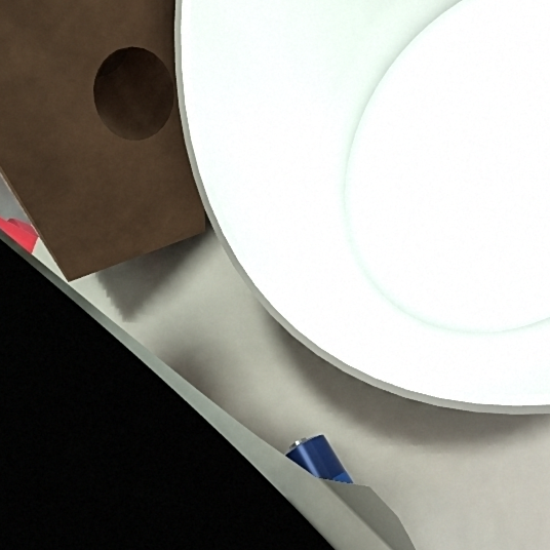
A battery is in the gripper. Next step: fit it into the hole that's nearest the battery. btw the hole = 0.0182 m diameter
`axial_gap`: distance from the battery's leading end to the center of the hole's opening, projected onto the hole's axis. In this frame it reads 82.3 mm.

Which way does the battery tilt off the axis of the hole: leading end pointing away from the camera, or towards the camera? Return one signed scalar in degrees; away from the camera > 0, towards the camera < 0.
5
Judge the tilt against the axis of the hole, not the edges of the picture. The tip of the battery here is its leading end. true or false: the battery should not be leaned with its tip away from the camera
true
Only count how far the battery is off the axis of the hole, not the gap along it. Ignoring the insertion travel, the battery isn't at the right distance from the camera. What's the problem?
It's too far from the camera.
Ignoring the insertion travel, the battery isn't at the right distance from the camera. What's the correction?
Bring it closer to the camera.
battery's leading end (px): [297, 442]
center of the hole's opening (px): [136, 98]
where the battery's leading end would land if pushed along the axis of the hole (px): [133, 190]
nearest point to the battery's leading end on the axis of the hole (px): [339, 408]
